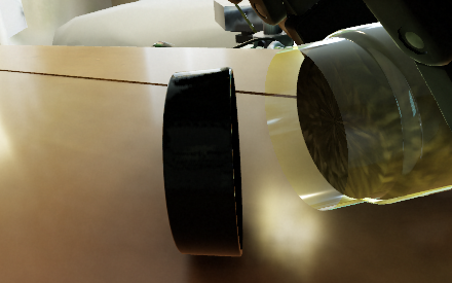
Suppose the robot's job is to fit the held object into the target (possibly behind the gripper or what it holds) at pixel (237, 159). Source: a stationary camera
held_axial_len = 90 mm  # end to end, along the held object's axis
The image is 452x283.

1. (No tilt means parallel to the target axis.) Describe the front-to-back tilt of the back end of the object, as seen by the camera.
Leaning away from the camera
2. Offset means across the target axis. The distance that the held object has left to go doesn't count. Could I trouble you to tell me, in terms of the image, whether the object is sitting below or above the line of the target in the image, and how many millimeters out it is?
Above, 7 mm
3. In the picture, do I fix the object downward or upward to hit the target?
Fix it downward in the picture.
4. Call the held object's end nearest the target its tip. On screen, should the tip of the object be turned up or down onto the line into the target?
up
